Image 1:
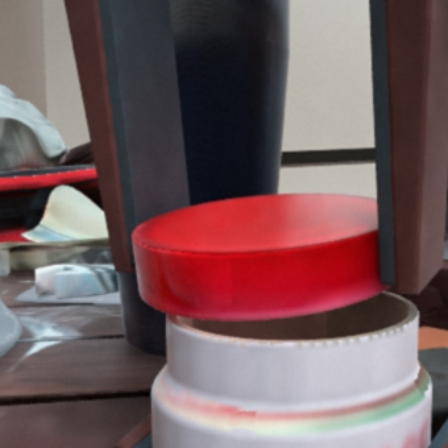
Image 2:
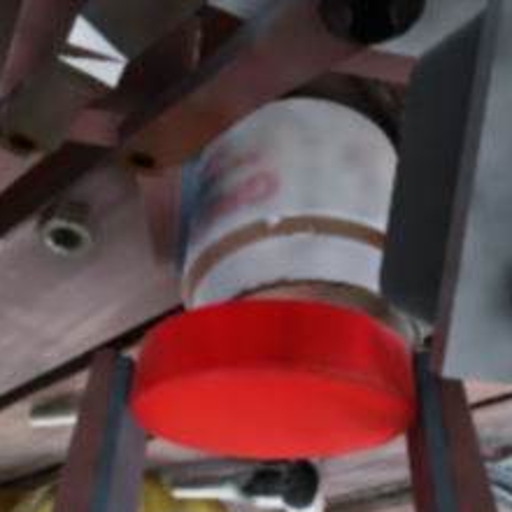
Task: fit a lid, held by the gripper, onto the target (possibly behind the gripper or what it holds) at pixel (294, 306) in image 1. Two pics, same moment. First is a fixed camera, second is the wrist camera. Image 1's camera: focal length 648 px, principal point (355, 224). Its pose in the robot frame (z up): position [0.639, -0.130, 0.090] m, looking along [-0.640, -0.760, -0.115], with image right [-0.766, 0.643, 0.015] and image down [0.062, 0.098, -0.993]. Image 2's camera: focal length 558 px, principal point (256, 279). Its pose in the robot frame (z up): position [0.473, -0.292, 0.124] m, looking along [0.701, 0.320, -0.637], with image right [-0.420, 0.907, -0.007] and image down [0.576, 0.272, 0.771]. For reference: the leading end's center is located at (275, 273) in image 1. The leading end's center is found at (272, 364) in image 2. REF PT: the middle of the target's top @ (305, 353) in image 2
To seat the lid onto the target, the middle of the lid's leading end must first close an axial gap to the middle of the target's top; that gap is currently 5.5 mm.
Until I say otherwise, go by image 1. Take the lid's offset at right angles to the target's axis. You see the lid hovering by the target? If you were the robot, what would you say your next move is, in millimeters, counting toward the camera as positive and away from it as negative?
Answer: +7.5 mm

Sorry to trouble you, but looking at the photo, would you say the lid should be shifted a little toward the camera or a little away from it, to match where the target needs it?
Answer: toward

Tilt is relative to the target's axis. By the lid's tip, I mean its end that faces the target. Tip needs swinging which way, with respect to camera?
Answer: Toward the camera.

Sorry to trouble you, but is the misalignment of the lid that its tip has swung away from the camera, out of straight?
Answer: Yes

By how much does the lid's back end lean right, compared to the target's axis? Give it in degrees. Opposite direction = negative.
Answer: -5

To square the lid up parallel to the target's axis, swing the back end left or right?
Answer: right

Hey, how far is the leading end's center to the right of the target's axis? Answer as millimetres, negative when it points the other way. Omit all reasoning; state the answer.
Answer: -4.2

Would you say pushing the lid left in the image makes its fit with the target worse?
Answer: Yes
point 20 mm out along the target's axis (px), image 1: (295, 209)
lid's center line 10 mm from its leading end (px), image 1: (271, 228)
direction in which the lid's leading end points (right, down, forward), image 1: [0.05, 0.97, 0.22]
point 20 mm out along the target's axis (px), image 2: (310, 439)
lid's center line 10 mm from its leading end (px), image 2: (272, 411)
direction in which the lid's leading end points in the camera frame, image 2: [0.02, -0.85, 0.53]
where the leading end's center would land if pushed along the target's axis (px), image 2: (272, 342)
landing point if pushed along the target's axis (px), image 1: (275, 298)

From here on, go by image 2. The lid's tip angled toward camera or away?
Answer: toward

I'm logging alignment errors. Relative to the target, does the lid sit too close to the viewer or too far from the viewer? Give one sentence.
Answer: It sits too close to the viewer.

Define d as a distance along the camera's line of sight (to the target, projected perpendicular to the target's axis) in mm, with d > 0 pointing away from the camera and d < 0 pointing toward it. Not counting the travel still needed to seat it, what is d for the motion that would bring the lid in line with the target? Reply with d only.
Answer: 4.7
